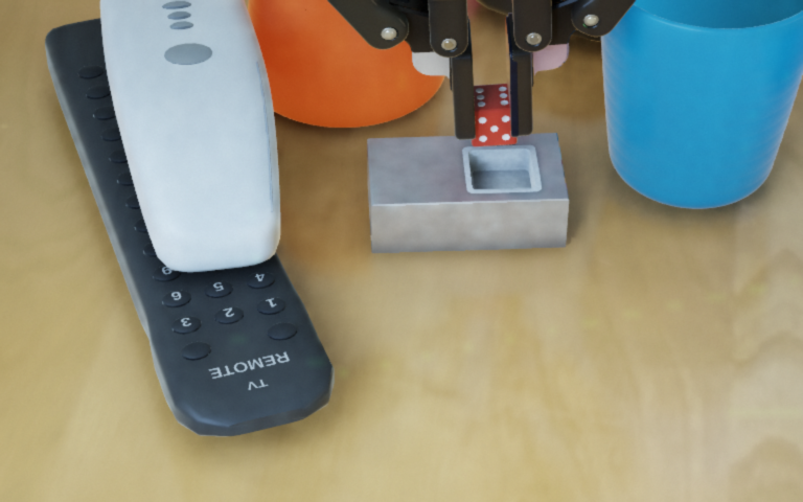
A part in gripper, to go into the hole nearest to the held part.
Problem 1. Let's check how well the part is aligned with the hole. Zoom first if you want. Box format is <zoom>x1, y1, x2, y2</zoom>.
<zoom>420, 80, 570, 230</zoom>
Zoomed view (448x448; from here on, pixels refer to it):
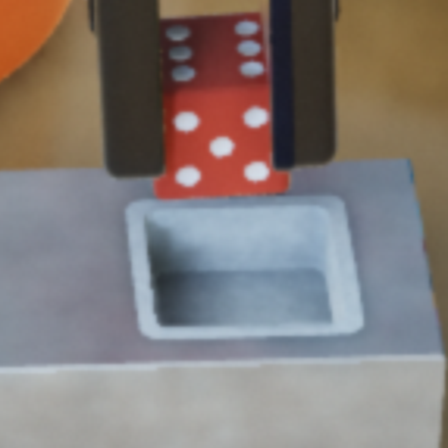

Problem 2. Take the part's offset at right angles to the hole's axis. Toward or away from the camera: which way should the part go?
Toward the camera

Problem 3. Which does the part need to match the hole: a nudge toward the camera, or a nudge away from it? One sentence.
It needs a nudge toward the camera.

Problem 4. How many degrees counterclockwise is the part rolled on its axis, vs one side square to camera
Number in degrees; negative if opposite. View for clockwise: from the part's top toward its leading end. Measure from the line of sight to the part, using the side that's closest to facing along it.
4

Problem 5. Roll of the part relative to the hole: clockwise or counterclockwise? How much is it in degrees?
0°

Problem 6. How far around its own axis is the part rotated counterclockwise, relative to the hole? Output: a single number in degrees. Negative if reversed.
0

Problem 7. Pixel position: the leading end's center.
[217, 160]

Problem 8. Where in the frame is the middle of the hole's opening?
[243, 266]

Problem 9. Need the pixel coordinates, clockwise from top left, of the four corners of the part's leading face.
[144, 123], [279, 115], [291, 196], [154, 205]

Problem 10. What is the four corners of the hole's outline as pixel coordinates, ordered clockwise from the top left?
[142, 210], [328, 204], [347, 323], [156, 328]

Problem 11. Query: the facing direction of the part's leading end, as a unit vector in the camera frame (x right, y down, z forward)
[0.05, 0.76, 0.65]

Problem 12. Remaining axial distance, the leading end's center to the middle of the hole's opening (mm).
10.1 mm

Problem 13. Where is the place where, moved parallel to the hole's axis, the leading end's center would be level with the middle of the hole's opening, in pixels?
[214, 229]

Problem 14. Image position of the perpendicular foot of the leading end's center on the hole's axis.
[246, 196]

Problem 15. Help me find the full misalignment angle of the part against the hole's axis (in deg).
3°
